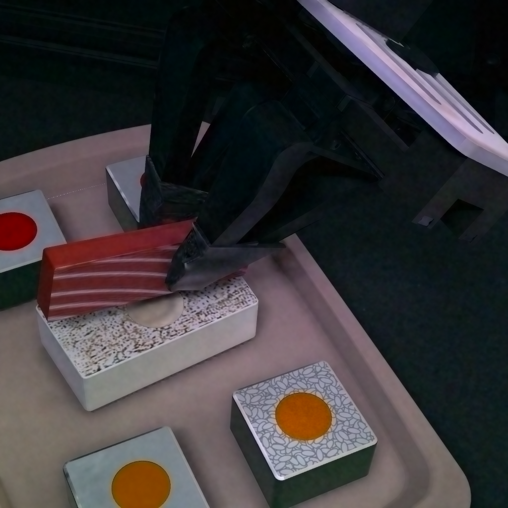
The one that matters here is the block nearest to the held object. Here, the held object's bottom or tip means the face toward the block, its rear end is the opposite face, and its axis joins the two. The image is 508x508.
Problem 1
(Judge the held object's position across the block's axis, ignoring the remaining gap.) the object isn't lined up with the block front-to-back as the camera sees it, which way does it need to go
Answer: back, away from the camera
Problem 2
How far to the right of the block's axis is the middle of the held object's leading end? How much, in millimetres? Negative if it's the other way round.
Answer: -1
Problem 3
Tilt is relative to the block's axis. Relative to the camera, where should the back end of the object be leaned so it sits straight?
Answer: Toward the camera
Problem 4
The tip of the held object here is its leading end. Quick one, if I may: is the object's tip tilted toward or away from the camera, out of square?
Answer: Toward
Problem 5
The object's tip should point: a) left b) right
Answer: b
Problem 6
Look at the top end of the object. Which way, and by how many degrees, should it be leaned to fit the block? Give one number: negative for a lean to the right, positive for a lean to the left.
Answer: +10°
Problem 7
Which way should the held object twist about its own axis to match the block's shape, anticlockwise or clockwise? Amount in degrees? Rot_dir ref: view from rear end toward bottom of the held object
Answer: Anticlockwise, 1 deg
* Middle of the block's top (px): (150, 303)
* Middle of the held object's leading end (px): (145, 289)
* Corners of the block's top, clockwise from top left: (34, 302), (213, 236), (263, 304), (77, 380)
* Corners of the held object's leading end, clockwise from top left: (36, 302), (232, 259), (245, 276), (47, 323)
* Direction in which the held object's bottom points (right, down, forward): [-0.22, 0.73, 0.65]
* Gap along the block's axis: 10 mm
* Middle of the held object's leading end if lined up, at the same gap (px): (149, 284)
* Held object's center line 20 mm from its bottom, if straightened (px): (144, 249)
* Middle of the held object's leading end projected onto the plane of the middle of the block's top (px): (146, 308)
